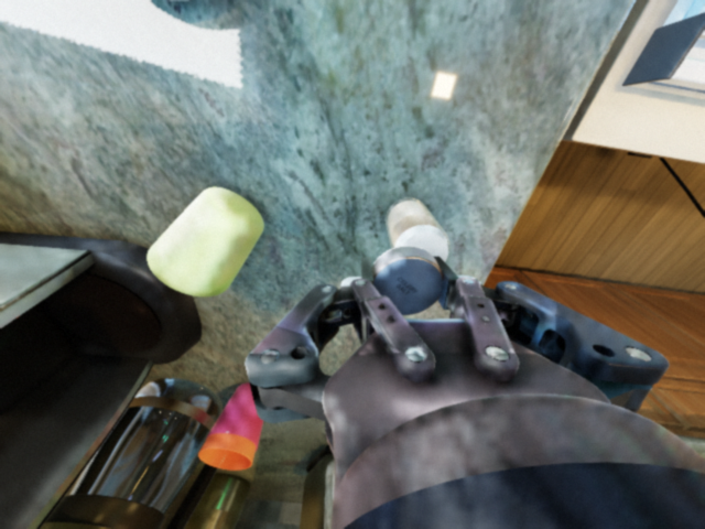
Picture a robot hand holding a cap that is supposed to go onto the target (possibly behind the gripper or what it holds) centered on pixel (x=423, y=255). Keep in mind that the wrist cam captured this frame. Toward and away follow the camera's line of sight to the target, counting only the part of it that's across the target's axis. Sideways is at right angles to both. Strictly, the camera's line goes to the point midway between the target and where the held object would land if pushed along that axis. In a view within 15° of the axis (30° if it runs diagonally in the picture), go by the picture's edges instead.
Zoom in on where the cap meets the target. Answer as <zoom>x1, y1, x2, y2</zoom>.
<zoom>310, 130, 510, 330</zoom>
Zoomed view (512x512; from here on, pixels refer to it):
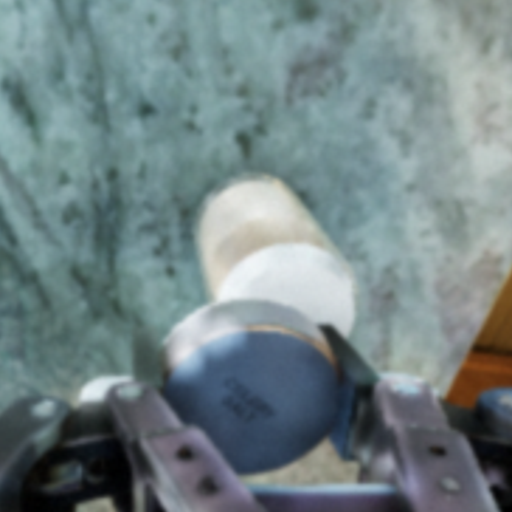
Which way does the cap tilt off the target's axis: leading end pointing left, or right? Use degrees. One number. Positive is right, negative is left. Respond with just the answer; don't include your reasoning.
-1
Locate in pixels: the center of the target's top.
[291, 323]
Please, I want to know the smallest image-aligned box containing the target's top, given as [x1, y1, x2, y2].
[222, 259, 362, 379]
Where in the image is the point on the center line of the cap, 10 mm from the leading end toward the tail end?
[246, 396]
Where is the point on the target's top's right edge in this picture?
[361, 298]
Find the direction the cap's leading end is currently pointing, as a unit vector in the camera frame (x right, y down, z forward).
[0.03, -0.49, 0.87]
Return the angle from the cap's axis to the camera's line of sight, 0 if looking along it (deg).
34
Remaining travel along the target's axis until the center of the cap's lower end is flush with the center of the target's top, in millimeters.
22.6 mm
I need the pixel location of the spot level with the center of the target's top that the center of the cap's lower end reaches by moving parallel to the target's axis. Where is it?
[228, 331]
